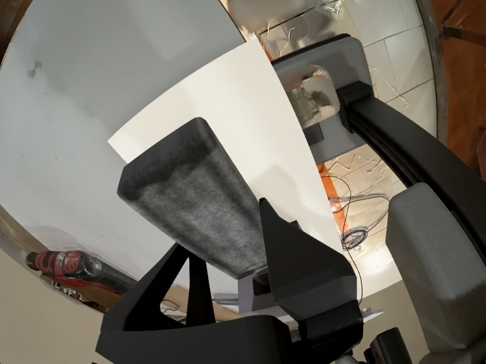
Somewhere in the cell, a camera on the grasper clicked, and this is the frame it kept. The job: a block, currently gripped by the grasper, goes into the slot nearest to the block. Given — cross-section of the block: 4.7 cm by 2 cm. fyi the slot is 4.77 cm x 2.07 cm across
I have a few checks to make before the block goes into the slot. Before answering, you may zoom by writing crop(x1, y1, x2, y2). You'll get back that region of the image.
crop(130, 104, 390, 364)
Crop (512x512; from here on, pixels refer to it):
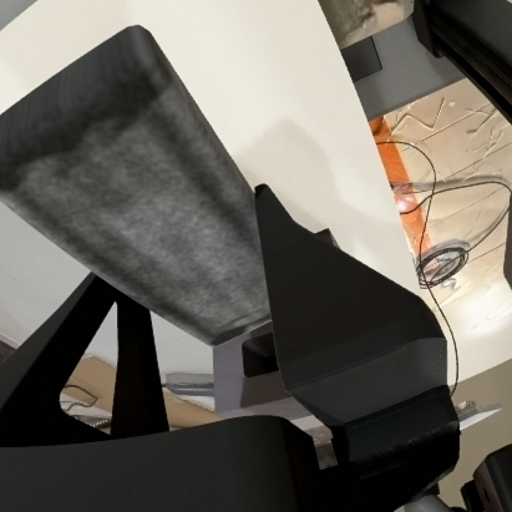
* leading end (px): [256, 306]
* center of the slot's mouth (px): [287, 347]
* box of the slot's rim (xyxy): [241, 312, 339, 379]
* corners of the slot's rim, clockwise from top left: [241, 341], [331, 312], [339, 351], [244, 379]
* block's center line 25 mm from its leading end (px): [231, 282]
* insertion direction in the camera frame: [0.49, 0.66, 0.56]
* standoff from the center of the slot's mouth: 39.4 mm
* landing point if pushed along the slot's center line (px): [292, 338]
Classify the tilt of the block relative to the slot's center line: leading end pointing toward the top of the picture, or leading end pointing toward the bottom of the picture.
up
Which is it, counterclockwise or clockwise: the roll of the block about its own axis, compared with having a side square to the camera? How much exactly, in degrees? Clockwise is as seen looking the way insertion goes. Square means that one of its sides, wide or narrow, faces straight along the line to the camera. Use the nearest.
22° clockwise
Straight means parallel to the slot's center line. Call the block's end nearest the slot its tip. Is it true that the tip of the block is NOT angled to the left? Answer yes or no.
no
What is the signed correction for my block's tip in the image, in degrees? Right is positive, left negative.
5°
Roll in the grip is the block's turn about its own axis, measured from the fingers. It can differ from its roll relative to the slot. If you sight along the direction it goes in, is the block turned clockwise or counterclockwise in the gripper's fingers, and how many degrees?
Counterclockwise, 7 degrees
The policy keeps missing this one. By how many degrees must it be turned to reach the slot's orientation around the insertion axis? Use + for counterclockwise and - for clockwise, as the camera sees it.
-12°
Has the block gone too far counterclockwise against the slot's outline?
Yes
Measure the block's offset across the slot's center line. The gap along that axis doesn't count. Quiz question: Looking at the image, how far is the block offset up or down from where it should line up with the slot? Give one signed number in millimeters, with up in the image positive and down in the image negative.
+3.9 mm
